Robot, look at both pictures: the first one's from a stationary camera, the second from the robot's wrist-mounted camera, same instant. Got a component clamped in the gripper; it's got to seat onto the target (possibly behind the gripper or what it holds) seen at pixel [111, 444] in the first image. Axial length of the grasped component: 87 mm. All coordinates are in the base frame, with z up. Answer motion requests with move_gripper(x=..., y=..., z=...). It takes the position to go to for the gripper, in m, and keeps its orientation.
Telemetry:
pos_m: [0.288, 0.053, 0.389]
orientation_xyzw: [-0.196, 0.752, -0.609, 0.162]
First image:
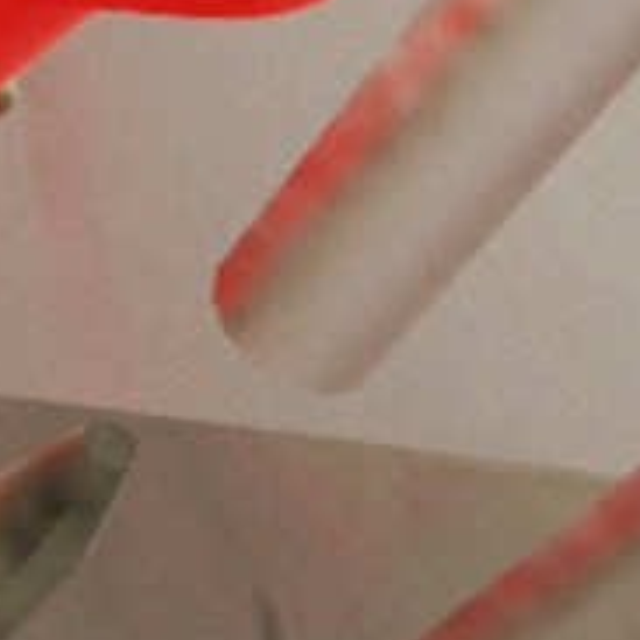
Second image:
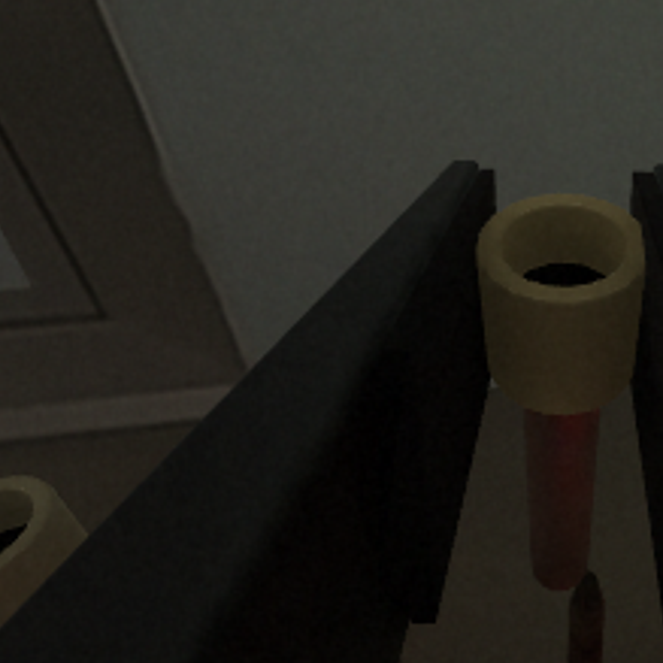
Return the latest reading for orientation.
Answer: [-0.196, 0.752, -0.609, 0.162]
